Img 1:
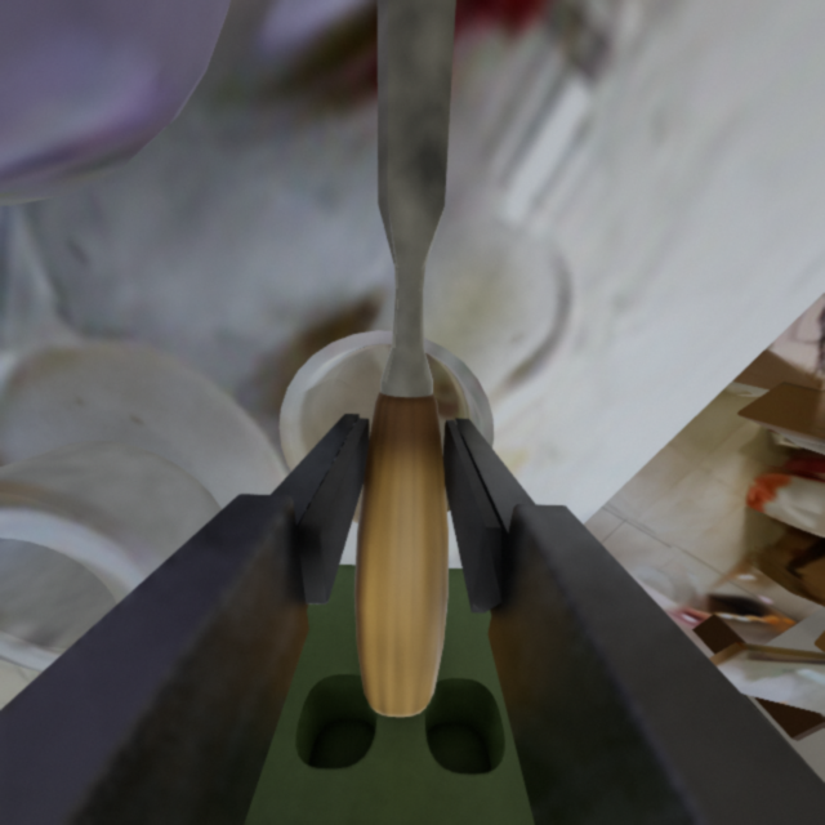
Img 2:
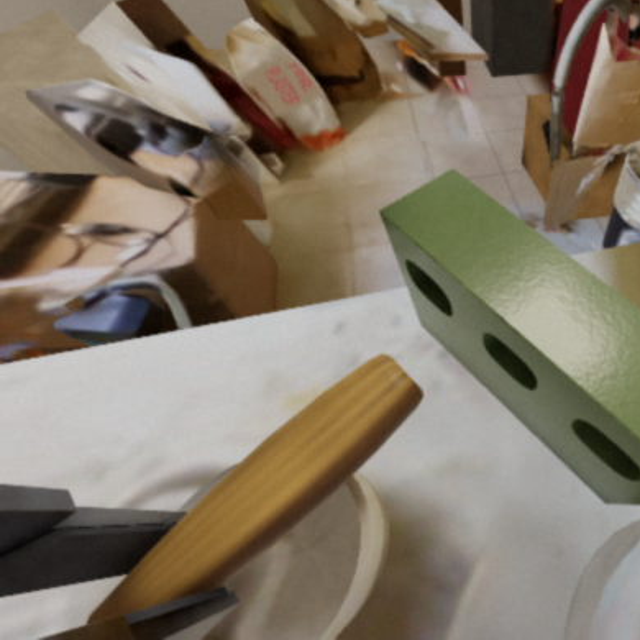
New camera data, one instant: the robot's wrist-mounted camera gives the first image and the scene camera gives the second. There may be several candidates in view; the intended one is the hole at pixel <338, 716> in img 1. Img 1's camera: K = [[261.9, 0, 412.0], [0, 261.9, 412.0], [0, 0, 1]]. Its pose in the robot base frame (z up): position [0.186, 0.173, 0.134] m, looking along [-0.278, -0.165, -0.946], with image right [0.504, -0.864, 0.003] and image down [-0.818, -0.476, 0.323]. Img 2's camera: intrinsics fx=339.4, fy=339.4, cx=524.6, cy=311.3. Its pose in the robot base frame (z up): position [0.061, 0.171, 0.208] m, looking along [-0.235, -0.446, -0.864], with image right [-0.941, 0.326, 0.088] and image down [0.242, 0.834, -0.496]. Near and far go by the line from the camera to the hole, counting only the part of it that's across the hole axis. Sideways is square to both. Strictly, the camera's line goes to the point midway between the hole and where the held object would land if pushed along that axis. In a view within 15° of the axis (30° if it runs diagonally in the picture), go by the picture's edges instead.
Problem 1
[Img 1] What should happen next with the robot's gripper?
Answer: Tilt the held component's rear end 4 deg nearer to the camera, pivoting on its leading end. Shift the held component 23.0 mm to the left and 9.9 mm further from the camera. Then push it straight in.
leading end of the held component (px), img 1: (399, 682)
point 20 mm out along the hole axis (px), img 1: (335, 686)
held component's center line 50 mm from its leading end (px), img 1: (402, 566)
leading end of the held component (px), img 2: (406, 372)
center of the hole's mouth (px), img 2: (508, 361)
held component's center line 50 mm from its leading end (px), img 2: (288, 477)
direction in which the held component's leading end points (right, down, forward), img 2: [0.68, -0.65, 0.35]
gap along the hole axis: 32.7 mm
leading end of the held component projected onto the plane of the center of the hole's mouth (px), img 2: (468, 320)
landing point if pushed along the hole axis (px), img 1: (398, 733)
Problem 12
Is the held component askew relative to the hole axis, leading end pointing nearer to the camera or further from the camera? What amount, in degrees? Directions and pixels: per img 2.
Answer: nearer, 4 deg
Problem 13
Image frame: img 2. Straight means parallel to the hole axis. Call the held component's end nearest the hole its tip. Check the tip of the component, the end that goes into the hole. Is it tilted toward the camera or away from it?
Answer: Toward the camera
